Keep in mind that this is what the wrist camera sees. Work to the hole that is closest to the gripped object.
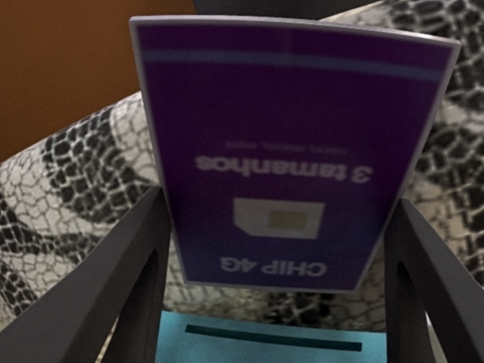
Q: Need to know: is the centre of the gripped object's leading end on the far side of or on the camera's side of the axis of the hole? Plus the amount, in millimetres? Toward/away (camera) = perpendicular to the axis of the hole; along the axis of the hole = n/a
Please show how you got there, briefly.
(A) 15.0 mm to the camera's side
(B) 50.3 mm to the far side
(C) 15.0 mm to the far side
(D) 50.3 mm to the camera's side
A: Leading end at (270, 287), hole at (270, 339)
Gap along the axis ≈ 6.4 mm
Pushed straight in, it lands at (273, 298)
Its miss has a component of 38.6 px away from the camera
Scale that way ≈ 2.58 px/mm
Offset = 38.6 / 2.58 = 15.0 mm
Answer: C
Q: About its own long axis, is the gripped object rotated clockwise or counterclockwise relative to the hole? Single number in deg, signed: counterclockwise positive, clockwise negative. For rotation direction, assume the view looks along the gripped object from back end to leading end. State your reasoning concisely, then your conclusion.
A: Across its leading end, its midline runs from (184, 281) to (355, 291)
Matched to the hole, that would run from (187, 271) to (355, 302)
So it's rolled about 8° counterclockwise
Answer: 8
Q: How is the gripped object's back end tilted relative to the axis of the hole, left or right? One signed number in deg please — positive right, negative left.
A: 9
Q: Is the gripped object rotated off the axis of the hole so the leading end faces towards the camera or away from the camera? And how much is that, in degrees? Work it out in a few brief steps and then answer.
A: If it were straight, the gripped object would be seen about 36° from end-on
It's seen about 27° from end-on
Its back end leans 36 - 27 = 9° towards the camera, so its leading end points away from the camera
Answer: Away, 9 degrees
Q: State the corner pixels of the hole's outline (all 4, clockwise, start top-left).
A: (187, 324), (362, 342), (361, 351), (184, 332)
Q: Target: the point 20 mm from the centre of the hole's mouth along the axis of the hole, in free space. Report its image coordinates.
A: (261, 306)
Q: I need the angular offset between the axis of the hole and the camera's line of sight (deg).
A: 29 degrees
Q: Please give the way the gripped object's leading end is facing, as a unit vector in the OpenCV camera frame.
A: [-0.02, 0.61, 0.79]
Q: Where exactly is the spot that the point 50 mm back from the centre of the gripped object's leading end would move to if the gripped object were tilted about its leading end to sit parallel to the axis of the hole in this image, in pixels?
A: (244, 168)
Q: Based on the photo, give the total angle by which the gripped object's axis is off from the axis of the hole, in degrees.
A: 13 degrees
